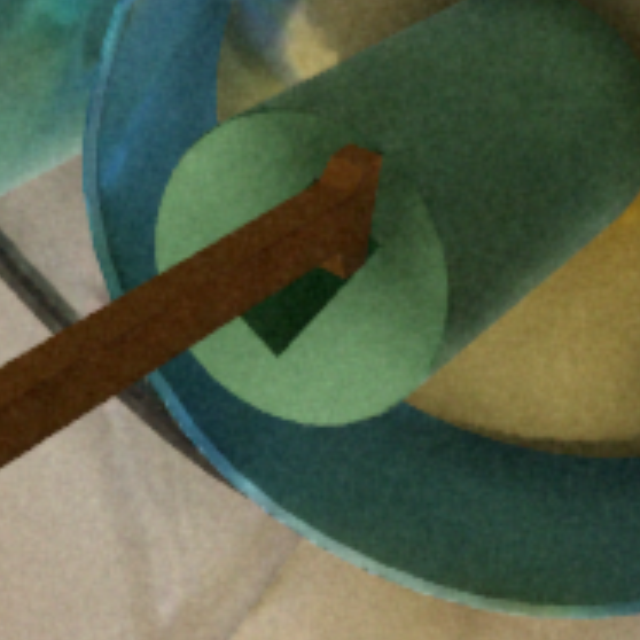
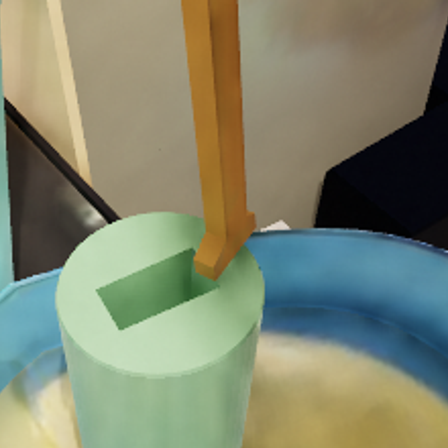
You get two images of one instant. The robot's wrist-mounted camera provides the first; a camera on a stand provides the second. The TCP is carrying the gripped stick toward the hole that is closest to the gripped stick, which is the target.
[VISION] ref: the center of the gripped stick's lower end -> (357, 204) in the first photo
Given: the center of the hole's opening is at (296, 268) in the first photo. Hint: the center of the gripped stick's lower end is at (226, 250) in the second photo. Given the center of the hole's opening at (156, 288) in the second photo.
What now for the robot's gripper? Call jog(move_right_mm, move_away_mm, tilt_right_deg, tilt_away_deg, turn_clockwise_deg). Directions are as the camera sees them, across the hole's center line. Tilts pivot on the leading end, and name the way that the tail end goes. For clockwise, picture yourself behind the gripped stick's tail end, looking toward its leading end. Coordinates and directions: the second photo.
jog(-8.8, -4.5, 6, 1, 29)
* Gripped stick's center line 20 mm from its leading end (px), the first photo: (232, 281)
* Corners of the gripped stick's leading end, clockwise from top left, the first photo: (350, 142), (383, 154), (365, 265), (333, 252)
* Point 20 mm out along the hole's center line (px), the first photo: (188, 340)
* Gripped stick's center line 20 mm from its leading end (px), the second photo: (217, 145)
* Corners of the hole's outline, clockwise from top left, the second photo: (94, 290), (192, 247), (221, 286), (119, 331)
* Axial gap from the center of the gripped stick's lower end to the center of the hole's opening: 2.6 mm
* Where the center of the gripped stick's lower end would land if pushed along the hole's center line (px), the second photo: (224, 262)
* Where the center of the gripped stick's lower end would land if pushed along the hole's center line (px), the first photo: (370, 196)

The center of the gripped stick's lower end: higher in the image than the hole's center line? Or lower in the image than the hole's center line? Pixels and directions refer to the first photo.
Higher

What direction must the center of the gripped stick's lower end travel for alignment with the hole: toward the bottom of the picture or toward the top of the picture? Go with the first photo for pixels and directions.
Down
